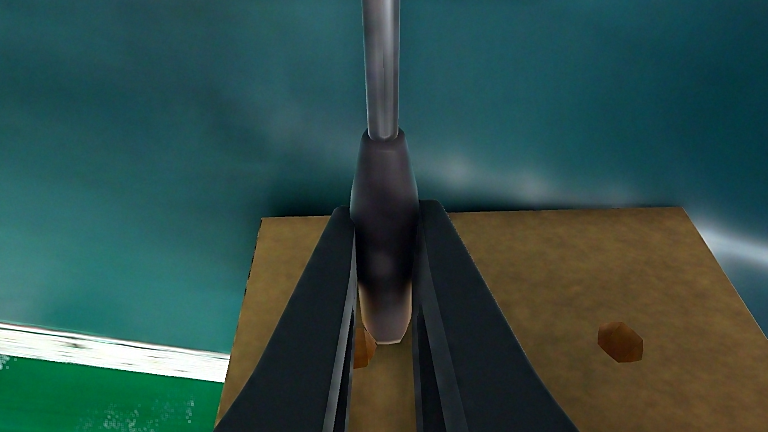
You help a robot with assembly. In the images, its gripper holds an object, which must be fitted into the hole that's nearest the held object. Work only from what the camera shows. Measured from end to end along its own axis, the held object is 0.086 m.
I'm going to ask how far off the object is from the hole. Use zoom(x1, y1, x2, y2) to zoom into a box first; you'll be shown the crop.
zoom(280, 240, 450, 410)
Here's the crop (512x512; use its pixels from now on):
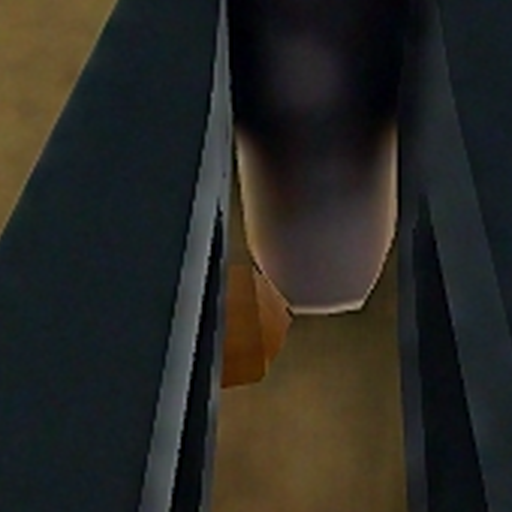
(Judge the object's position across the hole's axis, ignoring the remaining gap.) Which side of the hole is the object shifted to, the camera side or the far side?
The camera side, 1.2 mm.
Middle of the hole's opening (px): (221, 325)
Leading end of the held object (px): (321, 264)
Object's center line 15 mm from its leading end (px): (320, 157)
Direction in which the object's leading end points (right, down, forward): [0.01, 0.65, 0.76]
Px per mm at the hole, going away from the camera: 12.1
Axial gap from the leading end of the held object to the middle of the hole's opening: 11.0 mm
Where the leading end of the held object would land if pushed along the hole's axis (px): (324, 327)
